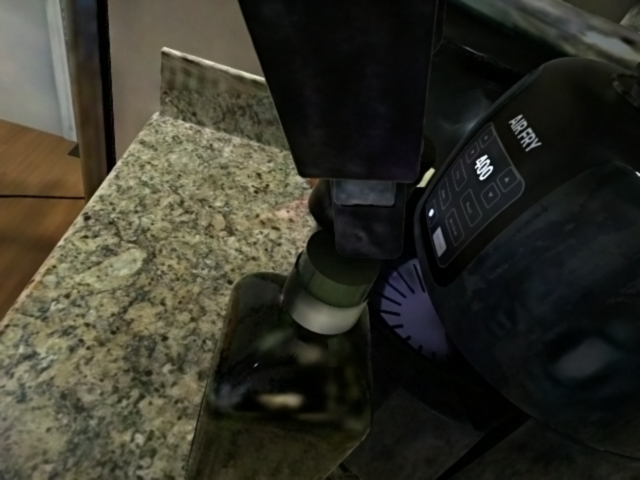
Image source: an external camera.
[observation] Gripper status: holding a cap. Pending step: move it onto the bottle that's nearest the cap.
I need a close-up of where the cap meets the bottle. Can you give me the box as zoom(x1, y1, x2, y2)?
zoom(210, 130, 420, 340)
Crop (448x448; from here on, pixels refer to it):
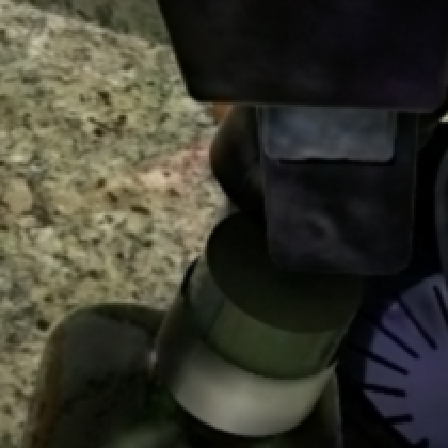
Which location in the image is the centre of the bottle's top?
x=285, y=267
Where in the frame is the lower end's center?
x=290, y=179
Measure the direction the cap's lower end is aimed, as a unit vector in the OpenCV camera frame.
[-0.39, 0.66, 0.64]
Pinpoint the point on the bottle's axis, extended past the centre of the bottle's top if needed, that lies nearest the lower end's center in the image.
x=294, y=249
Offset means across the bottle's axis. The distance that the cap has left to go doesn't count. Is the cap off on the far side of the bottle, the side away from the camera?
Yes
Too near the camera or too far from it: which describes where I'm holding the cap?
Too far from it.
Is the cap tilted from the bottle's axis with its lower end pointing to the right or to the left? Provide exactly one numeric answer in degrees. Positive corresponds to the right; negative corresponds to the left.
-6
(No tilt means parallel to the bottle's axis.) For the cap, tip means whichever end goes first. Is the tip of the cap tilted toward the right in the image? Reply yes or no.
no
